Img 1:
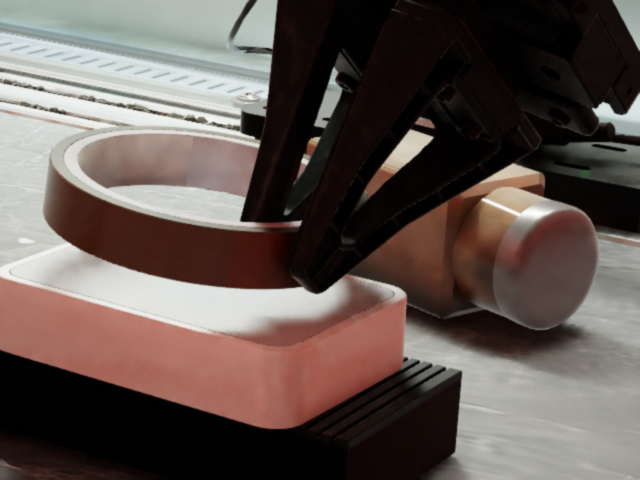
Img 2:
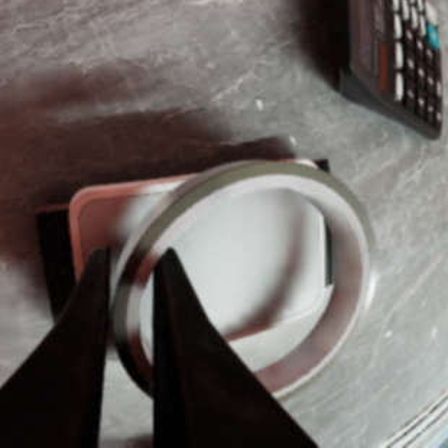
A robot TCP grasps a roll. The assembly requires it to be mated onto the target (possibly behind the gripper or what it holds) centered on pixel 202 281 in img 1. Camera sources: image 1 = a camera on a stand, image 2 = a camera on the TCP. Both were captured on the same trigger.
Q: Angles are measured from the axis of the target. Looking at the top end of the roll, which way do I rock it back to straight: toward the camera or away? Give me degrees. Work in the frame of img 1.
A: Away from the camera, 2°
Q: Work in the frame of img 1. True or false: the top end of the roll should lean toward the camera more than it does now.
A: False
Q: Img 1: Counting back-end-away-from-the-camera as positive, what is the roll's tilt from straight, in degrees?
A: -2 degrees
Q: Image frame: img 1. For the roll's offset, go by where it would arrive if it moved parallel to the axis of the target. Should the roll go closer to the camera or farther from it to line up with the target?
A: Closer
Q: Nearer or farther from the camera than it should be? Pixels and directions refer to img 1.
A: farther
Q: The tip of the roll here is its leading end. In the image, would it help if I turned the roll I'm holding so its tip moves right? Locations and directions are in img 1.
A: Yes
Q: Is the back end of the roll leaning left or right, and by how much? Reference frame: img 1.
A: Right, 6°
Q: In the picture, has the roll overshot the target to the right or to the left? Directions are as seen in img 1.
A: It has overshot to the left.
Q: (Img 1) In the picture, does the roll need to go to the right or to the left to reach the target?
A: It needs to go to the right.
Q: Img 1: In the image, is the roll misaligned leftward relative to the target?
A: Yes
